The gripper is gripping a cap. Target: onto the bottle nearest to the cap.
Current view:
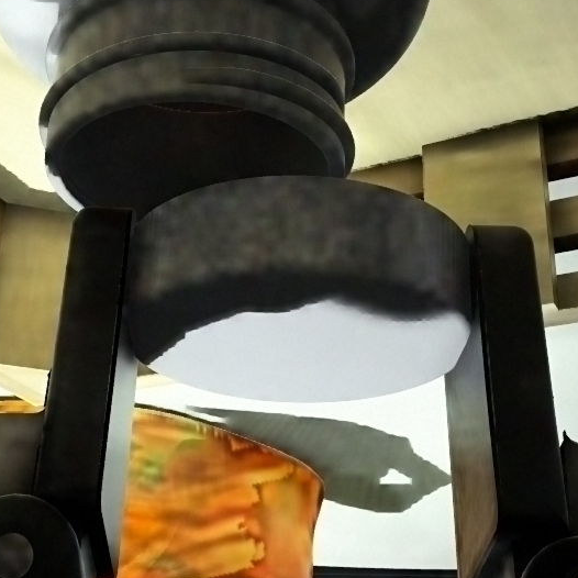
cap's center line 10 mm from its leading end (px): (294, 337)
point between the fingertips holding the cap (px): (296, 252)
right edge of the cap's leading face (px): (468, 266)
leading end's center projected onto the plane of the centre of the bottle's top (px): (296, 212)
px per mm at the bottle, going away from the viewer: 4.3
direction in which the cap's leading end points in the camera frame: [0.06, -0.90, 0.42]
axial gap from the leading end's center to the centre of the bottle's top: 7 mm
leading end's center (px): (295, 260)
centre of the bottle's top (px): (193, 178)
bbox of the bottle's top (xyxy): [44, 93, 343, 246]
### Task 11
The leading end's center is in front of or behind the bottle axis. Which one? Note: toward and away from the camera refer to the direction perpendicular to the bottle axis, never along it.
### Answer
behind
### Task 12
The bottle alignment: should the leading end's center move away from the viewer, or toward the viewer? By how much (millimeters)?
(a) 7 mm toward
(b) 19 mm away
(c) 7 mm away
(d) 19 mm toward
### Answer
a
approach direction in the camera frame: [0.06, -0.90, 0.42]
